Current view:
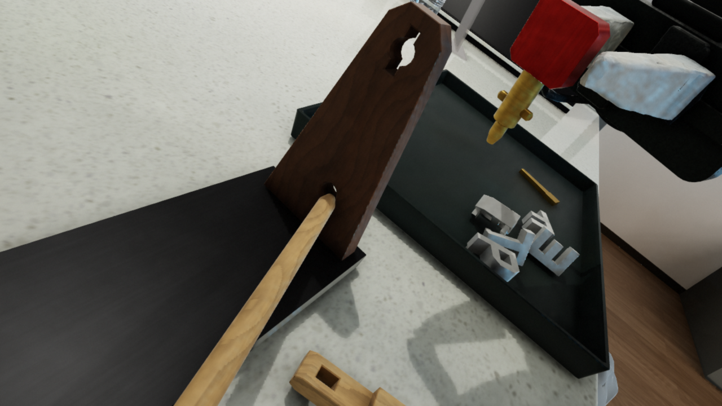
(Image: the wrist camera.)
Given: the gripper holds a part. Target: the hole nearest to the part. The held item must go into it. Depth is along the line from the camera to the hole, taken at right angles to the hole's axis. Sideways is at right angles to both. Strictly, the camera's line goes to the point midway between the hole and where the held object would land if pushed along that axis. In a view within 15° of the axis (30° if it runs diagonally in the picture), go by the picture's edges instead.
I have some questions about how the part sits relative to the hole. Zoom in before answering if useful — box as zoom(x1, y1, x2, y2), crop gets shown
zoom(270, 150, 370, 250)
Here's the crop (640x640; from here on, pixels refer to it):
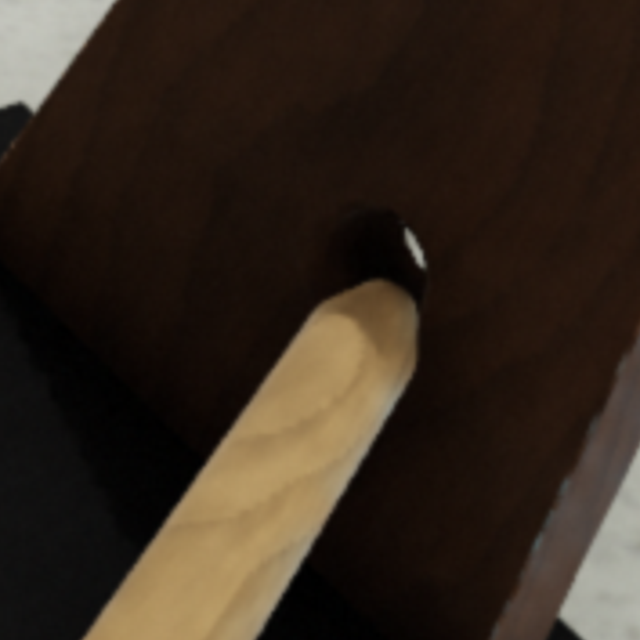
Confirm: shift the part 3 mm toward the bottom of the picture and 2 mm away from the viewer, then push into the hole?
Not yet. That move goes the wrong way. Swing the part's tail end 14 deg toward the top of the picture and 14 deg away from the viewer, pivoting on its leading end. Shift the part 3 mm toward the top of the picture and 2 mm away from the viewer. Then slide it straight in.
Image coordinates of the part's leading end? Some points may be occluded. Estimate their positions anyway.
(382, 312)
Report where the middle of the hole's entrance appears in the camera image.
(370, 269)
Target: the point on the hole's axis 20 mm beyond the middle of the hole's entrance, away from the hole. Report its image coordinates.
(200, 349)
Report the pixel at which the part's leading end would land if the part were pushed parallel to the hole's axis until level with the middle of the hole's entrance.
(412, 298)
